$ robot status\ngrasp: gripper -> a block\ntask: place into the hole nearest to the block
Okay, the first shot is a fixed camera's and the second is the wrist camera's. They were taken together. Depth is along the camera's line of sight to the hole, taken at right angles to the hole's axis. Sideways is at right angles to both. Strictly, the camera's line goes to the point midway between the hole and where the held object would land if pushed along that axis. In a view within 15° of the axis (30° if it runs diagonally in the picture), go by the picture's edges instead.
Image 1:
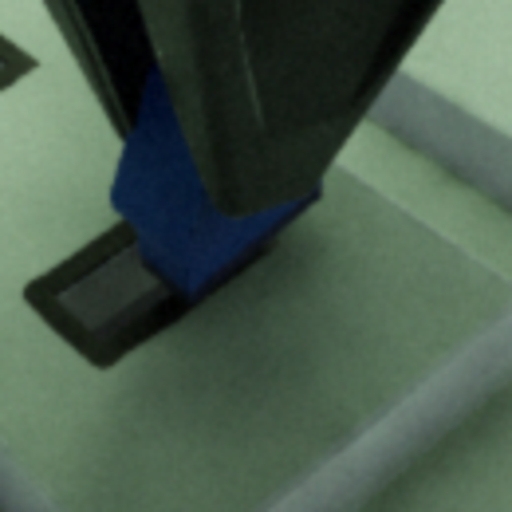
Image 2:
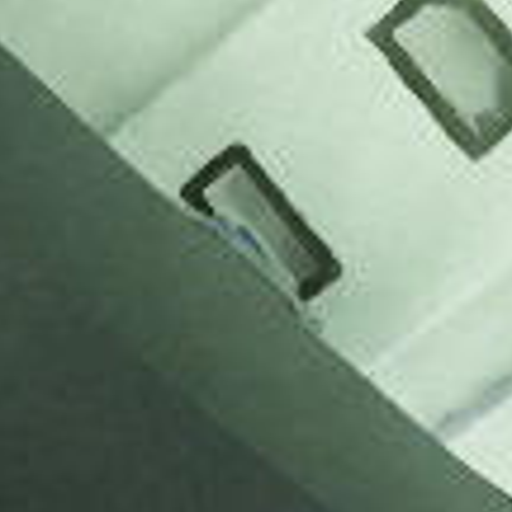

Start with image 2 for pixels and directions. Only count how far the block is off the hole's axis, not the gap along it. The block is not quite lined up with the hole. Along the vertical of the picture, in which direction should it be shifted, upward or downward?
Upward
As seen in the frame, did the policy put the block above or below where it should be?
Below
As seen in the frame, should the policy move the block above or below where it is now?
Above
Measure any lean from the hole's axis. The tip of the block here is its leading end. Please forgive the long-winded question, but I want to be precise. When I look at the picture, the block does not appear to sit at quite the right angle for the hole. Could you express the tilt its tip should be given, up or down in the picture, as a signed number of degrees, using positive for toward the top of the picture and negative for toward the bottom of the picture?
+6°
